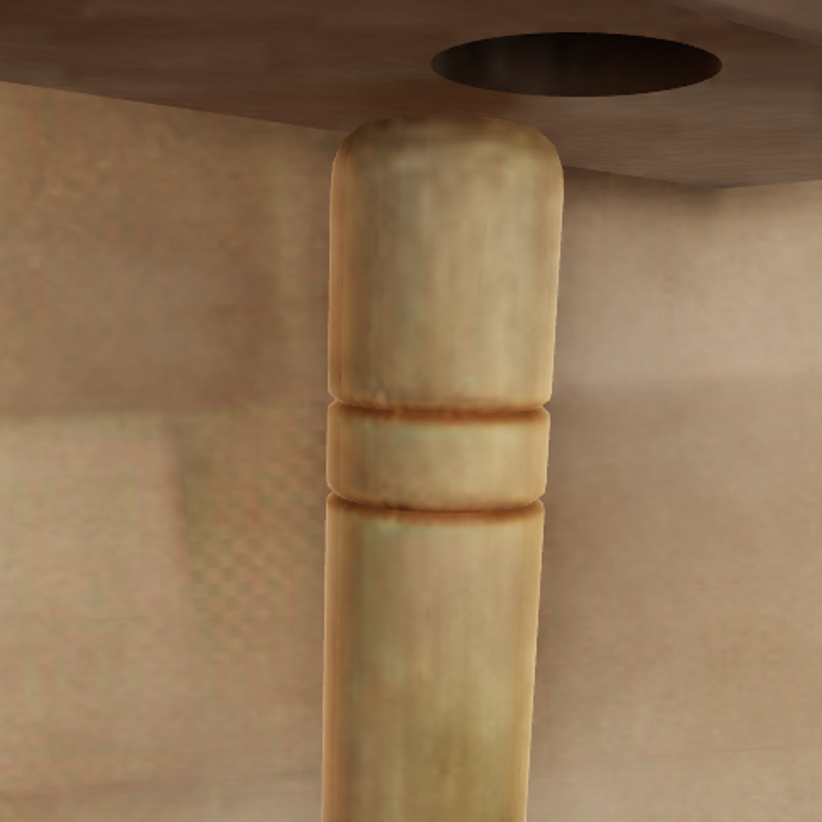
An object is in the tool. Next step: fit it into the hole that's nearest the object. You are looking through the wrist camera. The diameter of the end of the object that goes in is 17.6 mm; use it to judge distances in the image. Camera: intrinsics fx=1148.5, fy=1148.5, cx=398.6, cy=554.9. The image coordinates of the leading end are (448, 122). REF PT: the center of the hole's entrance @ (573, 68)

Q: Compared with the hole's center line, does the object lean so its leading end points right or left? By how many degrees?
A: Left, 0.9°

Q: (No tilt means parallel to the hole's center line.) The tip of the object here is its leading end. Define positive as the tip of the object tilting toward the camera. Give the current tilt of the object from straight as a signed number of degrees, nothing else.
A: 1.7

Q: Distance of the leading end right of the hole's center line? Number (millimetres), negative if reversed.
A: -8.3

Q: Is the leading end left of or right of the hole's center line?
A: Left

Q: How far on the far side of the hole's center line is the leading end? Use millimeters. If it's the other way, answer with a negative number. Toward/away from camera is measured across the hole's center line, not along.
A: +10.2

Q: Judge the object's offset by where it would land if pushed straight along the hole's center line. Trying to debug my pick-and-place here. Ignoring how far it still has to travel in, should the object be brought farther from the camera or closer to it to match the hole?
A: Closer

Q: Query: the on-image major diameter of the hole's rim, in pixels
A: 292 px

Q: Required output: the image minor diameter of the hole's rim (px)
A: 64 px

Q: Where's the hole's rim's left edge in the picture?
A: (428, 64)

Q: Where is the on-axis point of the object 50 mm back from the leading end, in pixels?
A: (429, 759)

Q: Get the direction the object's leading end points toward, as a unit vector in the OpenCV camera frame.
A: [0.02, -0.97, -0.23]

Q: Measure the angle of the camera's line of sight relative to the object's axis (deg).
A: 82.4°

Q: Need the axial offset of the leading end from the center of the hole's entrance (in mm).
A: 1.8 mm

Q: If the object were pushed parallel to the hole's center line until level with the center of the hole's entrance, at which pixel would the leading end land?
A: (449, 96)

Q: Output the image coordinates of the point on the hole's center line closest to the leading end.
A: (571, 97)
